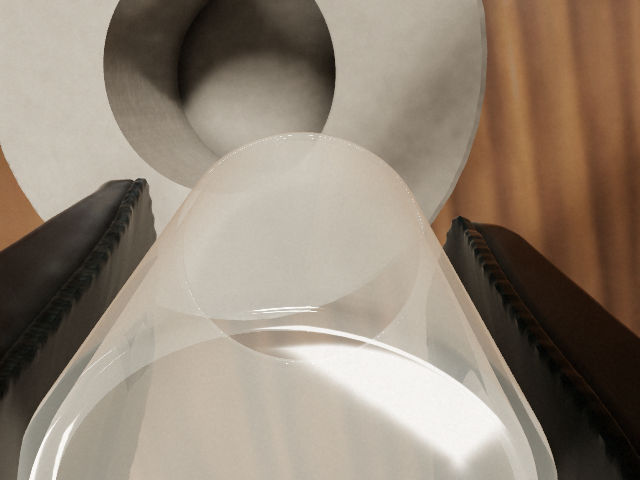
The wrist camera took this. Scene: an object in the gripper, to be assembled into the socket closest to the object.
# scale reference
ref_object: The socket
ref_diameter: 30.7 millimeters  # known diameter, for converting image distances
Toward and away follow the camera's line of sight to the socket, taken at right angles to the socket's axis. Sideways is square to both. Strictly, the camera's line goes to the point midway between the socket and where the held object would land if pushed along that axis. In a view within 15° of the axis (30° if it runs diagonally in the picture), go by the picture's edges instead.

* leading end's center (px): (301, 256)
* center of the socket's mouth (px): (216, 74)
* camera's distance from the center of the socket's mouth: 8.0 cm
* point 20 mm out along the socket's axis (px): (147, 67)
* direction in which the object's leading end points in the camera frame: [-0.01, -0.35, 0.94]
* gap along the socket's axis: 8.6 mm
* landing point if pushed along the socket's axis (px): (314, 239)

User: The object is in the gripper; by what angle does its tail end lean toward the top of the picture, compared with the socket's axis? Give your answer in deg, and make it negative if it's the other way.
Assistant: -10.0

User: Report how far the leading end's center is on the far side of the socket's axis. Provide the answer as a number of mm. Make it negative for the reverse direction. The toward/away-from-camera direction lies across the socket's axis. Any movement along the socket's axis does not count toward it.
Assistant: -3.4

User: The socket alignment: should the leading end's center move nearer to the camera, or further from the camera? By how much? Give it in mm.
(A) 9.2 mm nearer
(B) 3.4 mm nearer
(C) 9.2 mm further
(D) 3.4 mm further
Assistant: D

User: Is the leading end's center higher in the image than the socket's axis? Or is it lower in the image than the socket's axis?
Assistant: lower

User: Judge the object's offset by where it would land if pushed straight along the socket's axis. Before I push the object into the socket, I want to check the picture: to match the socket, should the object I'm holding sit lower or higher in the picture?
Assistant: higher

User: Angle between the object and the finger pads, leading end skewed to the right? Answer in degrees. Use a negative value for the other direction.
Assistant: +0.2

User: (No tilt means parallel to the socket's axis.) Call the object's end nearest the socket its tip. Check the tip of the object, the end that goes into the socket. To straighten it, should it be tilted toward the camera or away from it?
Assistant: Toward the camera

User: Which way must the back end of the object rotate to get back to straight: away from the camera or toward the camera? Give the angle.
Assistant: Away from the camera, 6.2°
